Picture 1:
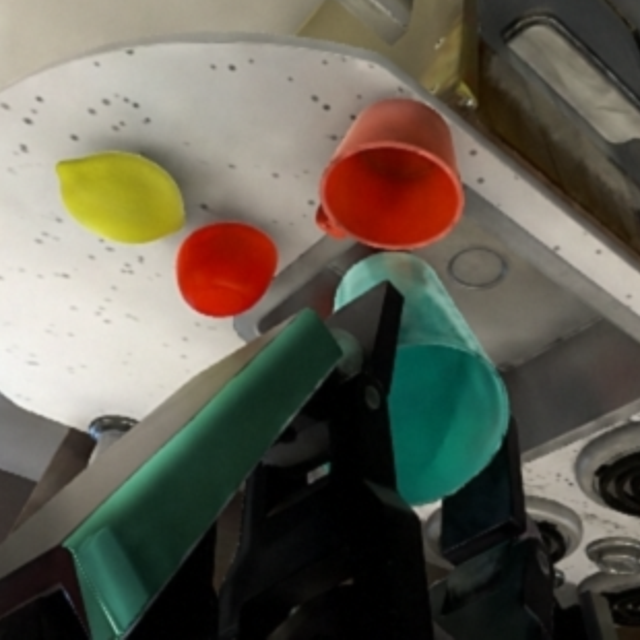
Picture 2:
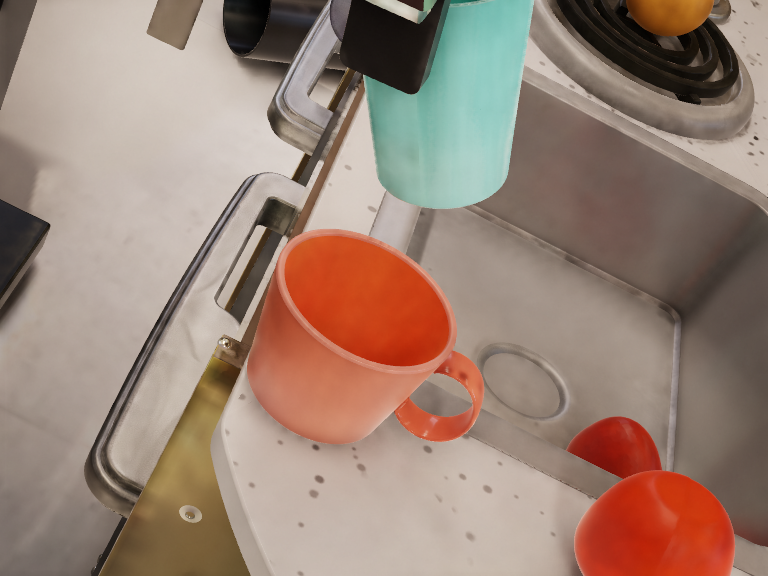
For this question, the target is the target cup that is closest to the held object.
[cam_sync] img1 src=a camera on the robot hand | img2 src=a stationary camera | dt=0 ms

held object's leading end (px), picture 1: (388, 299)
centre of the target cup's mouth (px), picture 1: (391, 200)
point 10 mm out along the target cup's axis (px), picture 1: (388, 217)
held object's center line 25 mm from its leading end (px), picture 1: (397, 338)
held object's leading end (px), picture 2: (442, 171)
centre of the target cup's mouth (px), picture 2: (369, 296)
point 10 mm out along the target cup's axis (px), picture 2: (383, 273)
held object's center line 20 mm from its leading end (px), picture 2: (442, 111)
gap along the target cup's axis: 46 mm
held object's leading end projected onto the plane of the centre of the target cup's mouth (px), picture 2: (373, 285)
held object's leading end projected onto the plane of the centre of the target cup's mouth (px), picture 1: (402, 207)
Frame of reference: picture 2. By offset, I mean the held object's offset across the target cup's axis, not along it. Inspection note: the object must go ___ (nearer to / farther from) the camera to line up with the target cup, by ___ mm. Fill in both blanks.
Nearer to, 6 mm
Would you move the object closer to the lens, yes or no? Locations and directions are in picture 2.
Yes
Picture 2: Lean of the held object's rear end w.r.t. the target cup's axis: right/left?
left
